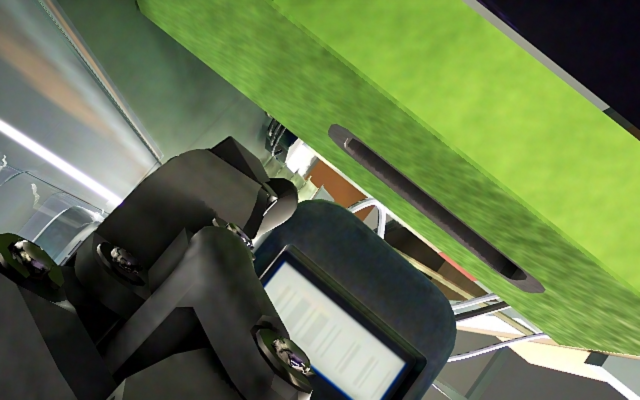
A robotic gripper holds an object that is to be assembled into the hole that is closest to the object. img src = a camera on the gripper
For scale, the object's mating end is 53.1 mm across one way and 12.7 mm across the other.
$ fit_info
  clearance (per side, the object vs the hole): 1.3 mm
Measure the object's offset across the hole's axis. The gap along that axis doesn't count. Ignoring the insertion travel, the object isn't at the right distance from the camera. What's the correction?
Move it farther from the camera.
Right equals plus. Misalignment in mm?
-2.4 mm
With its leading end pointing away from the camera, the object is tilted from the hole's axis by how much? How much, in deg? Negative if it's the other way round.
5
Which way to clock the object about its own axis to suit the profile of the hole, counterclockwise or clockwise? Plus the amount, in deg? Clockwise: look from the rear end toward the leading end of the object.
Counterclockwise, 8 deg
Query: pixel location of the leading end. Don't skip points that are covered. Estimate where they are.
[391, 249]
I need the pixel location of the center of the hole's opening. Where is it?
[433, 210]
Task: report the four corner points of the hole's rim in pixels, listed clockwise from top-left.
[350, 133], [533, 279], [509, 281], [341, 147]
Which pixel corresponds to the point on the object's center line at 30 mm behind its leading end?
[315, 349]
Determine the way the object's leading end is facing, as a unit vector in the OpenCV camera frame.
[0.61, -0.75, 0.26]
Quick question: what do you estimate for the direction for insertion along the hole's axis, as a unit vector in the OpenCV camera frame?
[0.61, -0.77, 0.18]
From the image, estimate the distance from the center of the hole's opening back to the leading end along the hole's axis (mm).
14.7 mm
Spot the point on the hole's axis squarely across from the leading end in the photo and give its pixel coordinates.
[398, 256]
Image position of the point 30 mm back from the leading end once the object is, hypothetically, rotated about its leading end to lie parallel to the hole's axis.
[315, 349]
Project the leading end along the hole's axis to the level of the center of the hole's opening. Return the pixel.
[426, 203]
